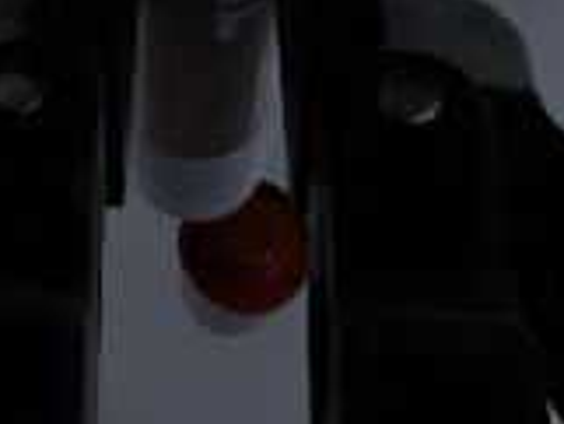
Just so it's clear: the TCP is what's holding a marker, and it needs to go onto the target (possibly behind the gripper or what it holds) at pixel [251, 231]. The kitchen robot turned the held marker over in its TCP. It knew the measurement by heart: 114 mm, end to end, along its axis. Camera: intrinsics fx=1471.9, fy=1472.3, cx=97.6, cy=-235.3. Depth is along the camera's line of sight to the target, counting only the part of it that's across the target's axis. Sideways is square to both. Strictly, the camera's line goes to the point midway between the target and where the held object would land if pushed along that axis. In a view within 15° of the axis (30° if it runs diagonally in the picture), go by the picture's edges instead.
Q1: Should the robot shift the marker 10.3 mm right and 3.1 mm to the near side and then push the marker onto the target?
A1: No. Tilt the marker's rear end 5.4 deg right and 4.7 deg to the near side, pivoting on its leading end. Then make that move, and slide it straight on.
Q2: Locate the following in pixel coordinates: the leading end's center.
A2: x=194, y=156
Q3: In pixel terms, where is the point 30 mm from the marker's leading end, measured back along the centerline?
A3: x=200, y=41
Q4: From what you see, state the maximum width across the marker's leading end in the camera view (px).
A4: 137 px
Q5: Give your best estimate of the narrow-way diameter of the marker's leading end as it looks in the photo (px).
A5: 127 px
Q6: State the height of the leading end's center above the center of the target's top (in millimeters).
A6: 10.7 mm
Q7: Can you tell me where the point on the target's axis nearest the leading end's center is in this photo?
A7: x=261, y=206
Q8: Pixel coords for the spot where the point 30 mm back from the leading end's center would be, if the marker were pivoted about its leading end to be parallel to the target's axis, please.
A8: x=217, y=67
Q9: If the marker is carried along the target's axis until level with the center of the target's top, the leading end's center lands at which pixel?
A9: x=187, y=183
